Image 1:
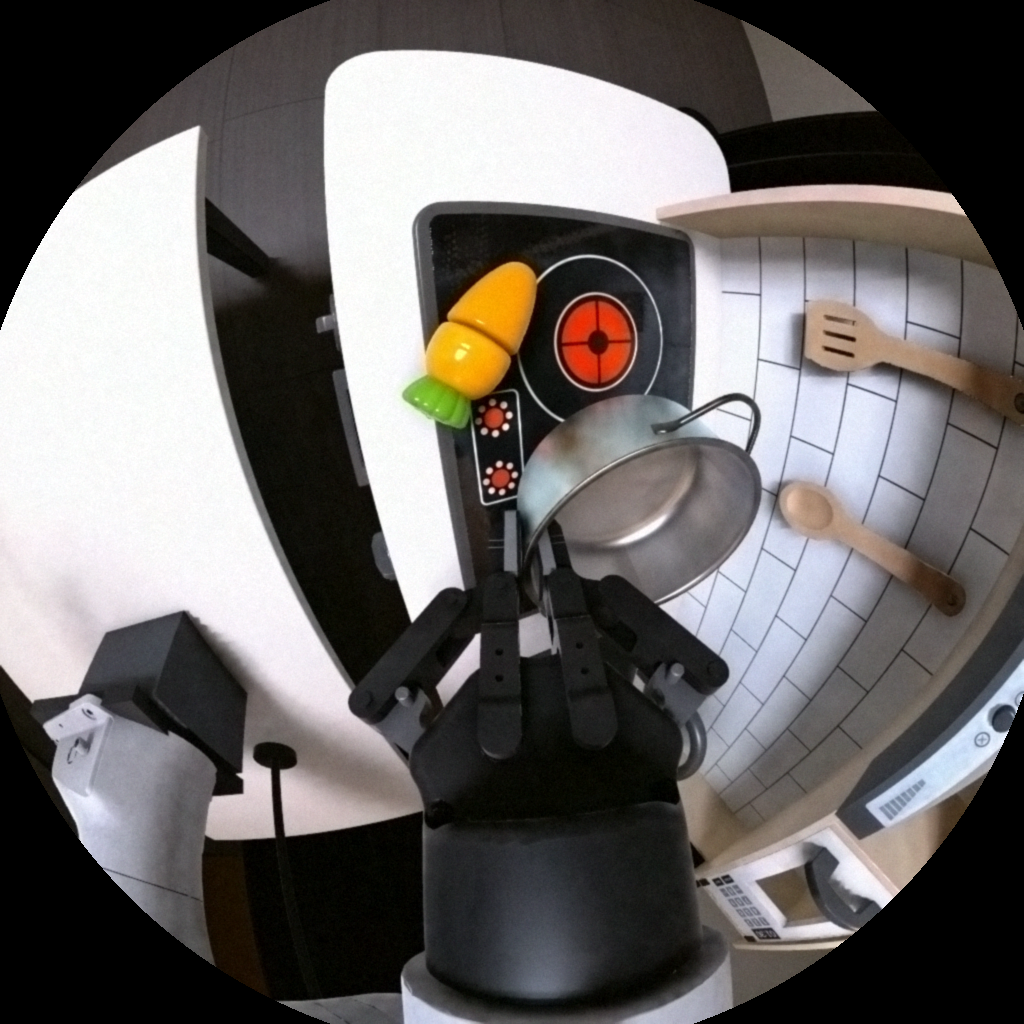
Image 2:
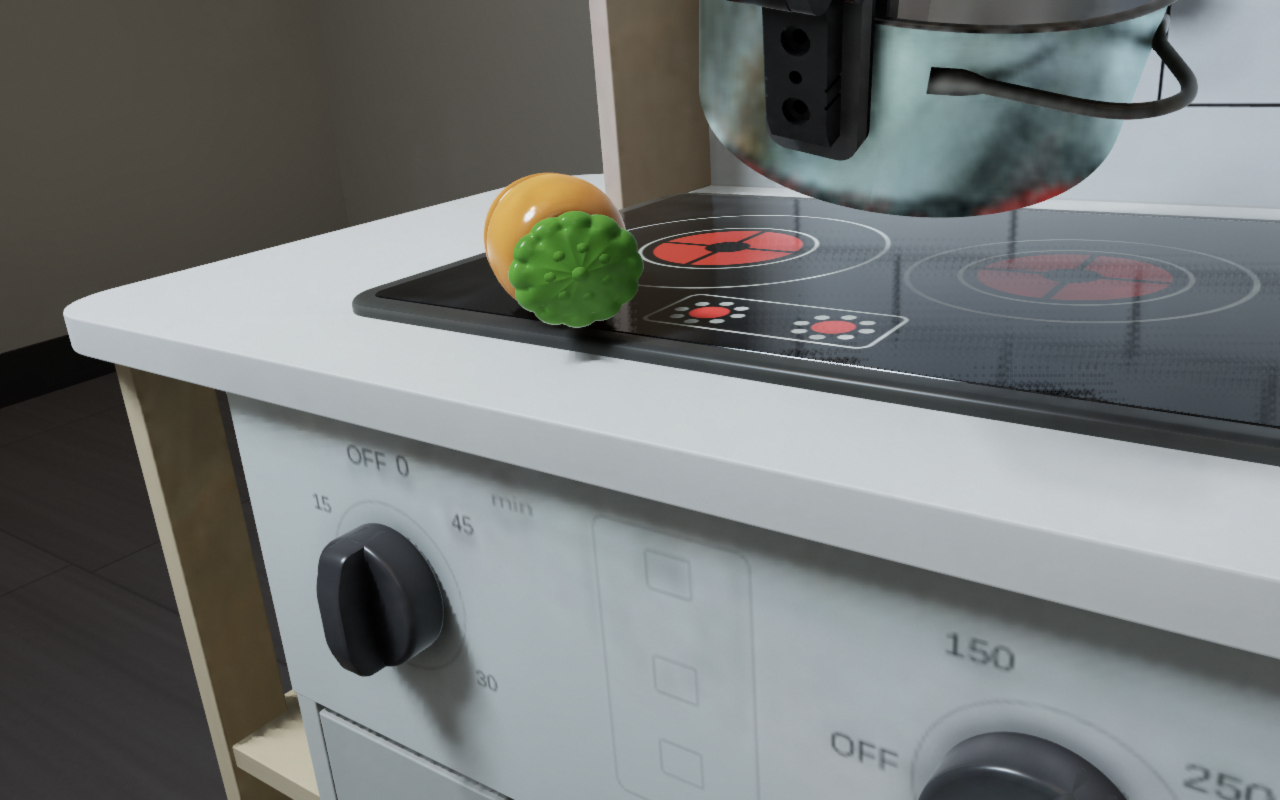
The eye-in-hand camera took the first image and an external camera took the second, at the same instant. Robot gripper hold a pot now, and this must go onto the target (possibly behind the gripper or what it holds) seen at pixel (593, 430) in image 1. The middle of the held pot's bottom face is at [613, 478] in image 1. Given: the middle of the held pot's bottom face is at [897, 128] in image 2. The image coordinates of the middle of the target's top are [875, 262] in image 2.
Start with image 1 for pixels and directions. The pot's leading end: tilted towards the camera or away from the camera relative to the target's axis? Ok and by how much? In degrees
Away, 3°
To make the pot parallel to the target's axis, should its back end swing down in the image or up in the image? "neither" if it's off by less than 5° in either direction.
Up
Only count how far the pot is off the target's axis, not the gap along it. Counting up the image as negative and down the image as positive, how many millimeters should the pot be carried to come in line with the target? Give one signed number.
-19 mm
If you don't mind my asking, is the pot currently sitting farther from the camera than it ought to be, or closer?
closer
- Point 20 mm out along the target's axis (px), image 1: [612, 439]
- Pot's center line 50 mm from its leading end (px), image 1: [651, 548]
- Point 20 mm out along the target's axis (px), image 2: [876, 197]
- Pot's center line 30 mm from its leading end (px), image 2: [917, 19]
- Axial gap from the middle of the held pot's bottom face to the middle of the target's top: 42 mm
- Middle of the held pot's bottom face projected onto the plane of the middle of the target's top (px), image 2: [895, 278]
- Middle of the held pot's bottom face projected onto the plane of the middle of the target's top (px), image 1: [572, 454]
